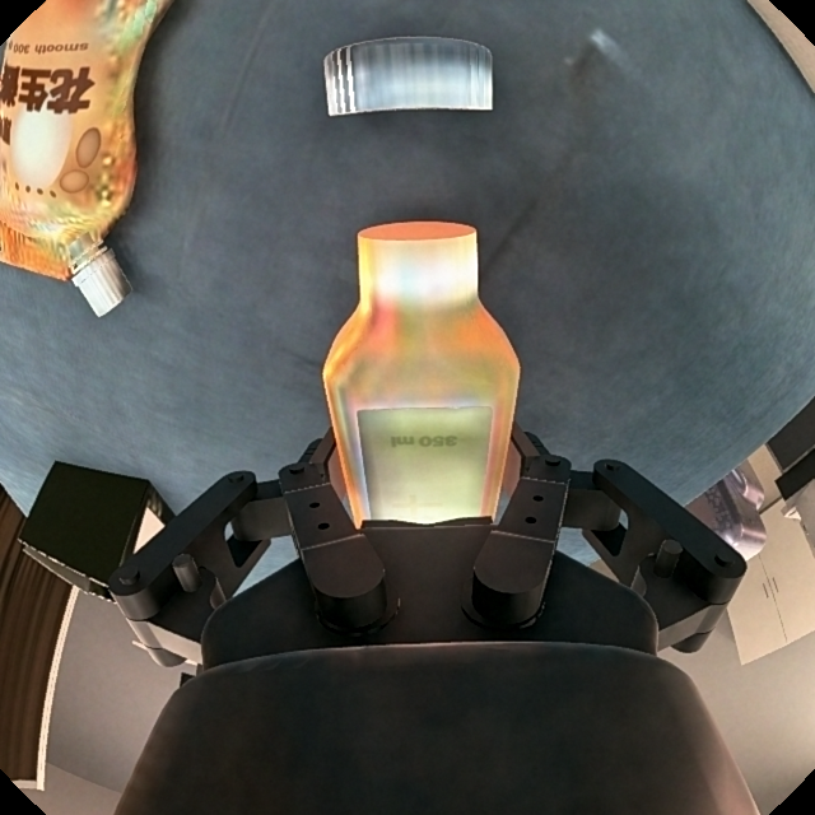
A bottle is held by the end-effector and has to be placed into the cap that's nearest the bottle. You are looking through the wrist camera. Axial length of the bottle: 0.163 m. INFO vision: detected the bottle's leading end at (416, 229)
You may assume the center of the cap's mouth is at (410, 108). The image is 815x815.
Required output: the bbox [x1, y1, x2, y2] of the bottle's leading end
[357, 221, 476, 240]

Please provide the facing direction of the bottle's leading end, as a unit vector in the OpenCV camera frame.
[-0.04, -0.81, -0.59]

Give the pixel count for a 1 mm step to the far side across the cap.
0.0

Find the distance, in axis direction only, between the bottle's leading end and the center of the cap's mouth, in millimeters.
34.7 mm

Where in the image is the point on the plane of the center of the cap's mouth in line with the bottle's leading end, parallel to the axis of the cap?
(411, 108)

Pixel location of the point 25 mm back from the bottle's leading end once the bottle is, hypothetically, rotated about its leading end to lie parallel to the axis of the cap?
(419, 304)

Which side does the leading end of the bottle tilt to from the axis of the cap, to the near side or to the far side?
Far side

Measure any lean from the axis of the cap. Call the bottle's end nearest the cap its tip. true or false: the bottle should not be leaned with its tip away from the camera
true
